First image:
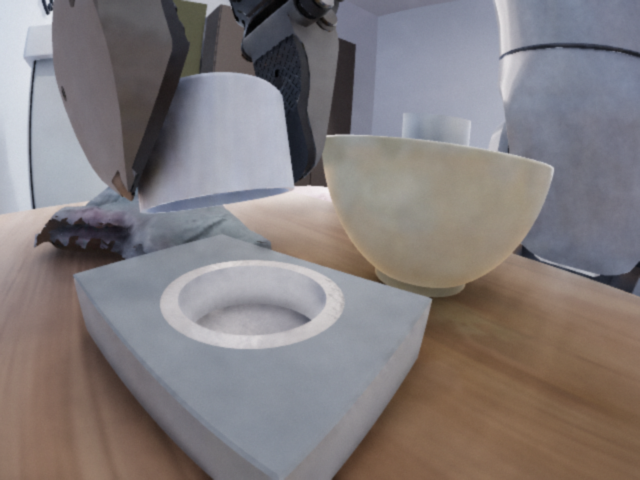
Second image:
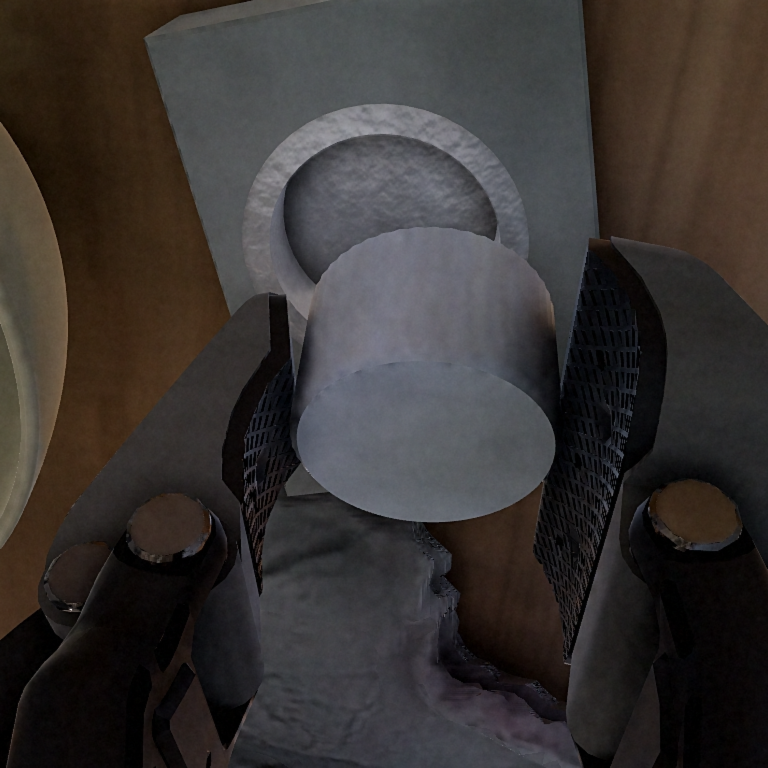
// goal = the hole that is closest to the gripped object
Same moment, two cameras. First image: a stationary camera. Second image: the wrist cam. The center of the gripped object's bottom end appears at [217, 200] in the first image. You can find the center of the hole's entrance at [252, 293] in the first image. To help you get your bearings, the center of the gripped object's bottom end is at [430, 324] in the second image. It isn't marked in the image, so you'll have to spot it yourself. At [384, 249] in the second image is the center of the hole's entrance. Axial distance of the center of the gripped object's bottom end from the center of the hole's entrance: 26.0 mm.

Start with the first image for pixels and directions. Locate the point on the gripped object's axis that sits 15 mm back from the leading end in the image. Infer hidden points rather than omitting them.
[210, 139]
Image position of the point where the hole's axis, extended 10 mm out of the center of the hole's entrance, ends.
[251, 258]
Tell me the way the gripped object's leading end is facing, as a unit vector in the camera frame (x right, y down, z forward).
[0.14, 0.99, 0.10]
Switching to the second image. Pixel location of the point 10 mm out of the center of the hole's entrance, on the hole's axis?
[379, 273]
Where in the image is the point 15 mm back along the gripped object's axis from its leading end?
[427, 399]
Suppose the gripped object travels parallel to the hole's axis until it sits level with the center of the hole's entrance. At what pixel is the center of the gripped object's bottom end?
[435, 255]
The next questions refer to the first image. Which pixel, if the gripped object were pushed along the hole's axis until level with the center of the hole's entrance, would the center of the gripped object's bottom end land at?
[221, 300]
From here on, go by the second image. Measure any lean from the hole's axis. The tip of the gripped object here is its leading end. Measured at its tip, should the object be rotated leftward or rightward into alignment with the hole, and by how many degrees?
Rightward, 2°
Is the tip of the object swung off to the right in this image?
No.
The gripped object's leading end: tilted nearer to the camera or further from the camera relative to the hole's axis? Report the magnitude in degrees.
16° nearer
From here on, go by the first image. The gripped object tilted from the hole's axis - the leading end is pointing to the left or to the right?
Right
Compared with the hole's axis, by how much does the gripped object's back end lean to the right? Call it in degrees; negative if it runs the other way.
-8
